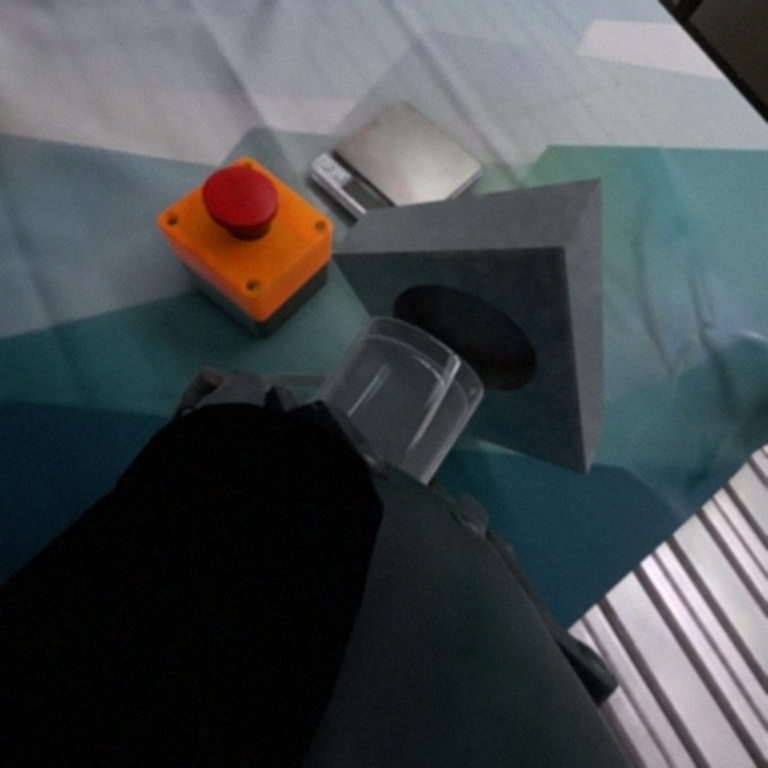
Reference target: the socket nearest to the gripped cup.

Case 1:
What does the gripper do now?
Swing the gripped cup's back end 7° closer to the camera, pivoting on its leading end. Move the gripped cup 10.5 mm right and 21.4 mm closer to the camera. Then guide it straight in.
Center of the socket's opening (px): [458, 344]
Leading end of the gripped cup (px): [422, 361]
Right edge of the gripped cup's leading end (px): [480, 398]
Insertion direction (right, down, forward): [0.52, -0.78, 0.34]
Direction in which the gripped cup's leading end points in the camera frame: [0.55, -0.80, 0.22]
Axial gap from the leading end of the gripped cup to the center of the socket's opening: 6.6 mm
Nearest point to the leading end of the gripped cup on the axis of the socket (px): [451, 354]
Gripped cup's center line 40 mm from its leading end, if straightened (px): [382, 424]
